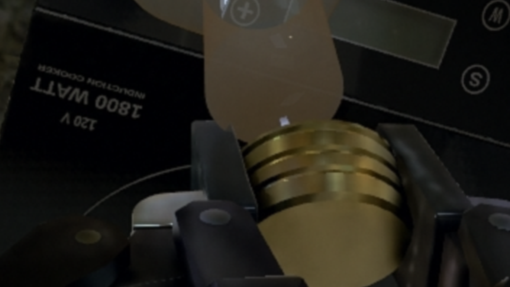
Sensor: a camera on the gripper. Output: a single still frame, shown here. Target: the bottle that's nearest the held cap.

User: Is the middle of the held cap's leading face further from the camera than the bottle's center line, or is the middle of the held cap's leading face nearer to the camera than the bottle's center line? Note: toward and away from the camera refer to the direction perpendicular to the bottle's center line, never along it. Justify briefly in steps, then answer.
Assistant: Leading end at [311, 174], bottle at [273, 91]
Gap along the axis ≈ 5.3 mm
Pushed straight on, it lands at [307, 156]
Its miss has a component of 69.9 px further from the camera
Scale that way ≈ 4.34 px/mm
Offset = 69.9 / 4.34 = 16.1 mm
Answer: further

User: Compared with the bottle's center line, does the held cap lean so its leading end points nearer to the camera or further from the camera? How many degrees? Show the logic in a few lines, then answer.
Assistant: If it were straight, the held cap would be seen about 40° from end-on
It's seen about 52° from end-on
Its rear end leans 52 - 40 = 12° further from the camera, so its leading end points nearer to the camera
Answer: nearer, 12 degrees

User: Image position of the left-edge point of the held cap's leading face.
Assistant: [227, 186]

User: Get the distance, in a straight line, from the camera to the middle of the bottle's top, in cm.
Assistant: 15.4 cm

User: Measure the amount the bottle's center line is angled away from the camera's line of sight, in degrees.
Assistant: 35 degrees

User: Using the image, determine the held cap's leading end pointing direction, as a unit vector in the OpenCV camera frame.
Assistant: [0.00, -0.71, 0.70]
